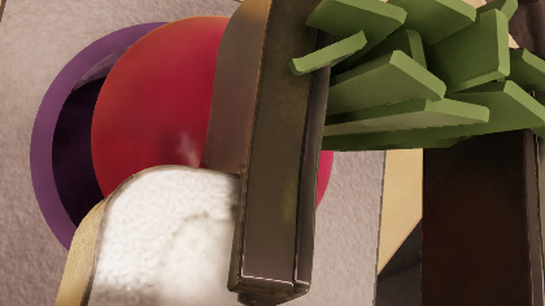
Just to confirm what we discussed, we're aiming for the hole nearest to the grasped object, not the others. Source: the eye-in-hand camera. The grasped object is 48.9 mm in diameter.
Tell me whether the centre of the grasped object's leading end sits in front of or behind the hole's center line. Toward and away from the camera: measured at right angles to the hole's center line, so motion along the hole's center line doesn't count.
Behind
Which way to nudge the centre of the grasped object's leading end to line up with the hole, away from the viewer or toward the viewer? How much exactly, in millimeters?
Toward, 3.2 mm
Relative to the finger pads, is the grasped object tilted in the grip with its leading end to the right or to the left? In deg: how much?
Left, 2 degrees
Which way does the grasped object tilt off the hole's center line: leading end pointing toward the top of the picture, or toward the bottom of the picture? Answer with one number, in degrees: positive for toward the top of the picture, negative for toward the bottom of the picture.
0
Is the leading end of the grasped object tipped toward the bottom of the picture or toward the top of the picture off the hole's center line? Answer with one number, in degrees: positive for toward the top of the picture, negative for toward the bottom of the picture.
0
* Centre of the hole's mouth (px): (177, 151)
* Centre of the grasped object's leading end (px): (221, 138)
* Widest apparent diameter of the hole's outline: 233 px
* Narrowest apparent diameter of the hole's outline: 230 px
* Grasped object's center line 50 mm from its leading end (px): (353, 90)
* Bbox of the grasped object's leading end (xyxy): [89, 17, 331, 268]
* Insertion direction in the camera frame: [-0.51, 0.22, 0.83]
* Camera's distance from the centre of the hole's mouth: 15.2 cm
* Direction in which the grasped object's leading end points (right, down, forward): [-0.50, 0.21, 0.84]
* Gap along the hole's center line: 17.9 mm
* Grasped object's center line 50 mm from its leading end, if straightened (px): (354, 86)
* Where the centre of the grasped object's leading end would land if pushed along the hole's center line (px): (192, 149)
